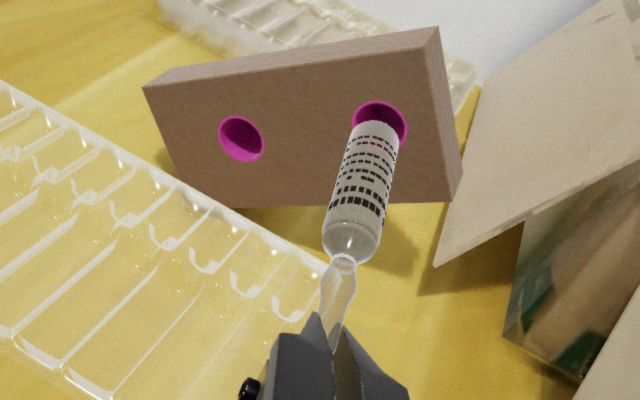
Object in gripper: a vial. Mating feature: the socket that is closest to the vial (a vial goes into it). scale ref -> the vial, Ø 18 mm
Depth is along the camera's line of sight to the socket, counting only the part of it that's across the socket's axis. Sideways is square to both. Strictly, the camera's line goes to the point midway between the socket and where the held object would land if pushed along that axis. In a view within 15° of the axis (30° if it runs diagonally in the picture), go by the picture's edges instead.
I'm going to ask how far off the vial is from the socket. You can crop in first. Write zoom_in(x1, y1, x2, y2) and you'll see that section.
zoom_in(280, 80, 480, 280)
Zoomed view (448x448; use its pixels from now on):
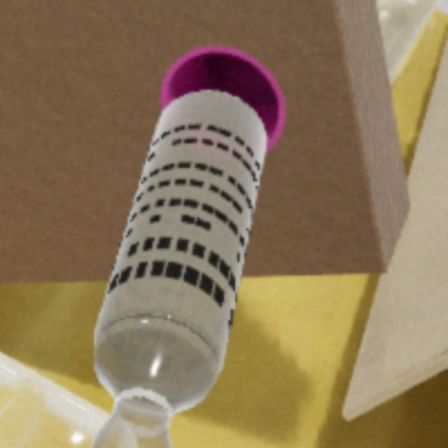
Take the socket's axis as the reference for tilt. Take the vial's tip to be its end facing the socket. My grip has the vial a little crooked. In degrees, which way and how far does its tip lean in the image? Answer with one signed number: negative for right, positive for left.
12°
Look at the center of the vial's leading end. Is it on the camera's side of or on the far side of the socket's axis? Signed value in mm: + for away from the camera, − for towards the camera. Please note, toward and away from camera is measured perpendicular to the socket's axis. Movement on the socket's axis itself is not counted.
2.1
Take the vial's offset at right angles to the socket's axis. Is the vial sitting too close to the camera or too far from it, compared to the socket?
Too far
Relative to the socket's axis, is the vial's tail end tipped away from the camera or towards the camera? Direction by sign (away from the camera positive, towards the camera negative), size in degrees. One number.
3
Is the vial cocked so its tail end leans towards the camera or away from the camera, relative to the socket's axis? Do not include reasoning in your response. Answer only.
away
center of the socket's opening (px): (222, 106)
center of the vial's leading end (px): (212, 131)
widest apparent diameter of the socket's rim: 117 px
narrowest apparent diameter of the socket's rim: 101 px
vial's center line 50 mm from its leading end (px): (158, 350)
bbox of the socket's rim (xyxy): [166, 52, 278, 157]
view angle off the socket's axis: 31 degrees
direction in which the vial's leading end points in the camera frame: [0.21, -0.66, 0.72]
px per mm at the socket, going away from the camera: 5.3
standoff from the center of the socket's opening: 4.7 mm
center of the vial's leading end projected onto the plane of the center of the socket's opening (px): (221, 119)
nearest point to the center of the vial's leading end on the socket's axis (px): (213, 119)
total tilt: 12 degrees
